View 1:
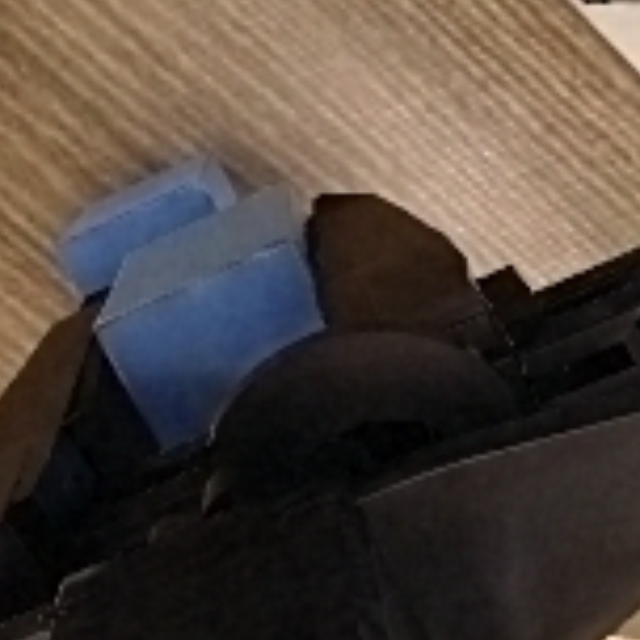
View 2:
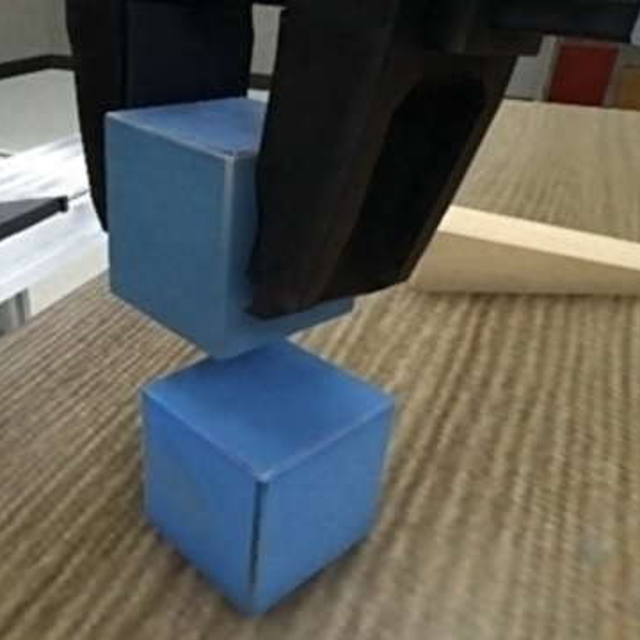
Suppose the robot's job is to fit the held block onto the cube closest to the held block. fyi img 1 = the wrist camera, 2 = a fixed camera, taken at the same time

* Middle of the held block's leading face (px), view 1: (244,293)
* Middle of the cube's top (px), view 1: (167,288)
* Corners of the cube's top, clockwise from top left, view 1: (48,248), (202,174), (281,326), (134,393)
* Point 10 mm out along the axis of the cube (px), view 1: (160,308)
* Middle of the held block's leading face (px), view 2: (229,302)
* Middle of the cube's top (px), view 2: (266,391)
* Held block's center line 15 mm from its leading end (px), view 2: (235,216)
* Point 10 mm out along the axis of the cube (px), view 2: (270,336)
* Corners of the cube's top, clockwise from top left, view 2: (133,385), (268,327), (402,398), (263,481)
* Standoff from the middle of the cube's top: 9.3 mm
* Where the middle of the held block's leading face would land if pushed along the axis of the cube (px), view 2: (227,350)
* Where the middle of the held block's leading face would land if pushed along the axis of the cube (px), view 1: (246,275)
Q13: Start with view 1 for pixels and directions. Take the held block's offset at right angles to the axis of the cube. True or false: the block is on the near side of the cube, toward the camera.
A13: True
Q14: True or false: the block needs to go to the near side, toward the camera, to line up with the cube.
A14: False
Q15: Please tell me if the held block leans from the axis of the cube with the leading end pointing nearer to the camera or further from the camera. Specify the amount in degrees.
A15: Nearer, 1.5°
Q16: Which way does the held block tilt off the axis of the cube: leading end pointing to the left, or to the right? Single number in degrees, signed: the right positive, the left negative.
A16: -0.7
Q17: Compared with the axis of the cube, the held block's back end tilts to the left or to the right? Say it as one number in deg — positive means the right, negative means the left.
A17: 0.7
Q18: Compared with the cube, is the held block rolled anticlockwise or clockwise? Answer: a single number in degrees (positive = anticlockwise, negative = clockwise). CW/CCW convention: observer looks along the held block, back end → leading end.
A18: -0.4
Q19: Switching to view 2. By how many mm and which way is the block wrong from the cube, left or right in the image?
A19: 6.7 mm left
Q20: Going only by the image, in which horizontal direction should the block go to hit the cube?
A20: Rightward
